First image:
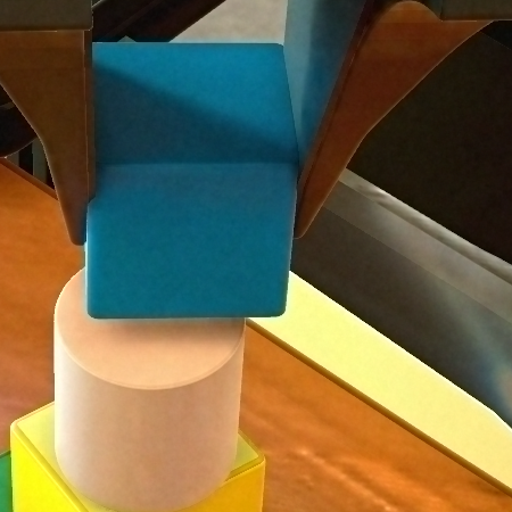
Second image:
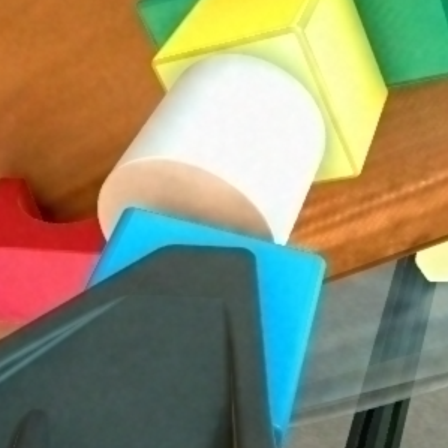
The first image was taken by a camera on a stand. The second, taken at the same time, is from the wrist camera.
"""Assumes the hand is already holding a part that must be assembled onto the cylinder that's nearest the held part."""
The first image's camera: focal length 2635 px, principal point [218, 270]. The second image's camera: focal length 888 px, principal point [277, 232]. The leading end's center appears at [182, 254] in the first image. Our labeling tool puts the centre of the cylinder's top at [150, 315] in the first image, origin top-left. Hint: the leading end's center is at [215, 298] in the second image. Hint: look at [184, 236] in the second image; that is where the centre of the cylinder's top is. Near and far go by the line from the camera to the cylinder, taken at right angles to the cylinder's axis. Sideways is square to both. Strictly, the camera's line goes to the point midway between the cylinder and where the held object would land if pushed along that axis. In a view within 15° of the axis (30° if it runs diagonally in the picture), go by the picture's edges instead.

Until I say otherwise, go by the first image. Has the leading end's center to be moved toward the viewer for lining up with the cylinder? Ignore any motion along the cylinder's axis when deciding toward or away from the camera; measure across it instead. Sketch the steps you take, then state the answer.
The first image: leading end at [182, 254], cylinder at [150, 315]
The second image: leading end at [215, 298], cylinder at [184, 236]
Let g be the gap along the axis, d the offset away from the first image's camera, and s the offset to the right in the first image
s ≈ 4.4 mm
In the first image it looks 9.3 mm out along the axis: 0.68 g + 0.73 d - 0.01 s = 9.3
In the second image it looks 8.4 mm across the axis (right is positive): 0.98 d + 0.21 s = 8.4
Solving: g = 5.6 mm, d = 7.6 mm
Final answer: yes

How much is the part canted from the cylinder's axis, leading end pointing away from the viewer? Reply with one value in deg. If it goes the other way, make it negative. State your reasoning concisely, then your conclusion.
Leading end at [182, 254]
20 mm back along its center line: [186, 149]
If it were straight, that would be at [186, 157]
The difference has a component of 8.2 px away from the viewer
At about 4.76 px/mm, that's 8.2 / 4.76 = 1.7 mm
Its tail end leans asin(1.7 / 20) = 5° that way, so its leading end points toward the viewer
Final answer: -5

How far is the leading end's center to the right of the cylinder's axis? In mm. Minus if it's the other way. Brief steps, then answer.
Leading end at [182, 254], cylinder at [150, 315]
Gap along the axis ≈ 5.5 mm
Pushed straight on, it lands at [180, 280]
Its miss has a component of 29.4 px to the right
Scale that way ≈ 6.67 px/mm
Offset = 29.4 / 6.67 = 4.4 mm
Final answer: +4.4
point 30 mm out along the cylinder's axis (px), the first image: [154, 170]
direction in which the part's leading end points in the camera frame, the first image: [-0.04, 0.75, 0.65]
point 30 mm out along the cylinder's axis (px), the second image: [99, 390]
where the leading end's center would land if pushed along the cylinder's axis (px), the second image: [227, 273]

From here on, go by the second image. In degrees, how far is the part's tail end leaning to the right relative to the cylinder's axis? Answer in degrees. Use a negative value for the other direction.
+5

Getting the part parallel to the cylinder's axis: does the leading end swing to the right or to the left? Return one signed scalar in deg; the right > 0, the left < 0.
+5
